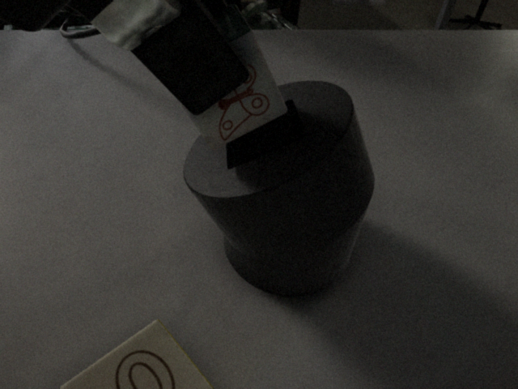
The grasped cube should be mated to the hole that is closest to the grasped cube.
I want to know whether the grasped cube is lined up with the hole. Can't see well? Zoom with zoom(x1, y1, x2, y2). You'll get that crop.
zoom(170, 30, 350, 210)
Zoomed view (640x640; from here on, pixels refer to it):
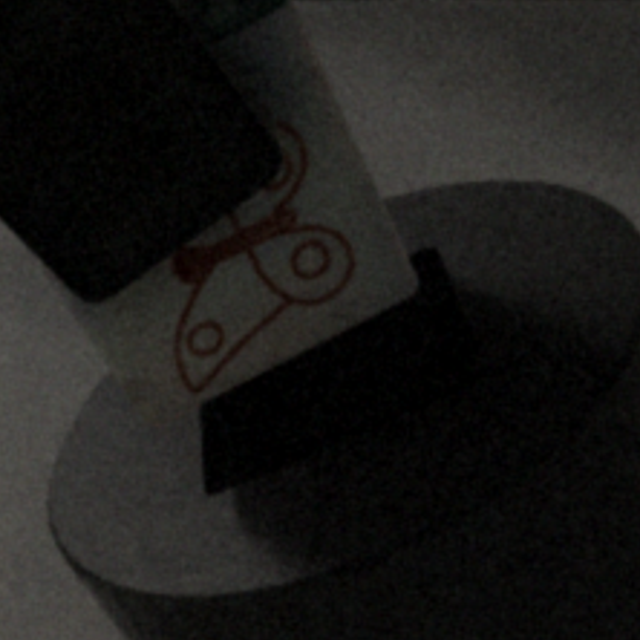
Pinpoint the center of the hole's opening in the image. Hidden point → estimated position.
(327, 363)
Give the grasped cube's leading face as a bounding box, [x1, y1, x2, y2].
[117, 162, 425, 436]
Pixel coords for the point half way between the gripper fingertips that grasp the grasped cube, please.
(174, 133)
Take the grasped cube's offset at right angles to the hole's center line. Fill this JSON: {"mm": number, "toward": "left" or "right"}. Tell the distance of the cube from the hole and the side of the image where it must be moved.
{"mm": 3.1, "toward": "right"}
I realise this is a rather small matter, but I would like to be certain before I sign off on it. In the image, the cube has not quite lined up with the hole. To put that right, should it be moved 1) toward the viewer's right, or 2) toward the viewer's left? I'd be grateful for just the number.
1
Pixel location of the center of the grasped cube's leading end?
(257, 290)
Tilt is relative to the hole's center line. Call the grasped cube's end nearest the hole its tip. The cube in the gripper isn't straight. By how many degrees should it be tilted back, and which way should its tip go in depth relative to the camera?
6°, tip toward the camera
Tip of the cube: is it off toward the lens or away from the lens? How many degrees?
Away from the lens, 6°
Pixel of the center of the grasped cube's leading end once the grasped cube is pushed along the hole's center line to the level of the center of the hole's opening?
(301, 374)
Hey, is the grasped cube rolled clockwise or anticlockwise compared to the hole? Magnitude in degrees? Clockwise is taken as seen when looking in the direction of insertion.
Anticlockwise, 5°
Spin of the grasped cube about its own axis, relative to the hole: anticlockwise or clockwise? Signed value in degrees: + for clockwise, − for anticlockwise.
-5
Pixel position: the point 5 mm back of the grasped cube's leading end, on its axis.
(236, 252)
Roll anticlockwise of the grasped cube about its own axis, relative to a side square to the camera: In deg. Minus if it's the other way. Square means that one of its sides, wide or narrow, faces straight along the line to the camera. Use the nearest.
-4
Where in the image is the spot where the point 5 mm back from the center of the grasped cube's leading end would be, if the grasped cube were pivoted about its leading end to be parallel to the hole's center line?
(236, 250)
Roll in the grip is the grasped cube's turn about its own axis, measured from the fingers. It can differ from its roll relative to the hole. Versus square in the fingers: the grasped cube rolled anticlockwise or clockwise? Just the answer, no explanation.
Anticlockwise
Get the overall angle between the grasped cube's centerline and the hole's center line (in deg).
6°
